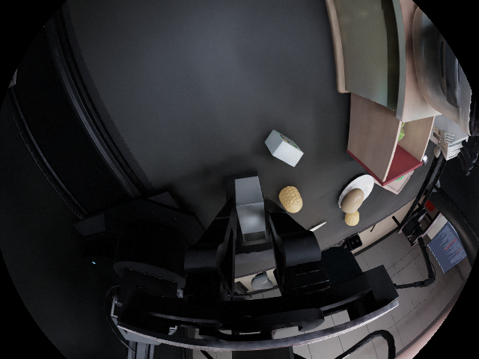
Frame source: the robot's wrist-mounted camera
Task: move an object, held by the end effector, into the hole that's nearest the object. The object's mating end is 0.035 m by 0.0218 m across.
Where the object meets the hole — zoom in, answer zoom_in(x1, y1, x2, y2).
zoom_in(200, 180, 300, 280)
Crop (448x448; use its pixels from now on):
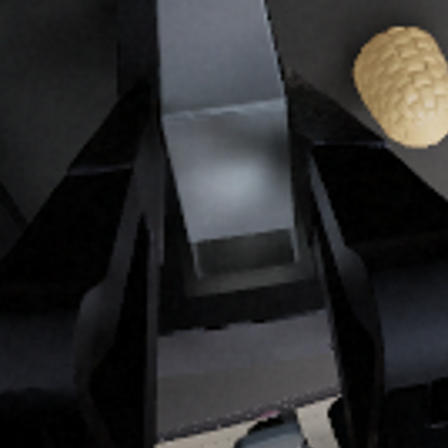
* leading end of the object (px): (233,171)
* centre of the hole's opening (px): (238,203)
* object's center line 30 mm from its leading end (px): (218,67)
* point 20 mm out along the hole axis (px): (231,147)
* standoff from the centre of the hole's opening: 14 mm
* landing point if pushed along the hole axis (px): (238,208)
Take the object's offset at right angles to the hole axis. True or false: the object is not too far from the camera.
True
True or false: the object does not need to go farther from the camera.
False
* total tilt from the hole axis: 2 degrees
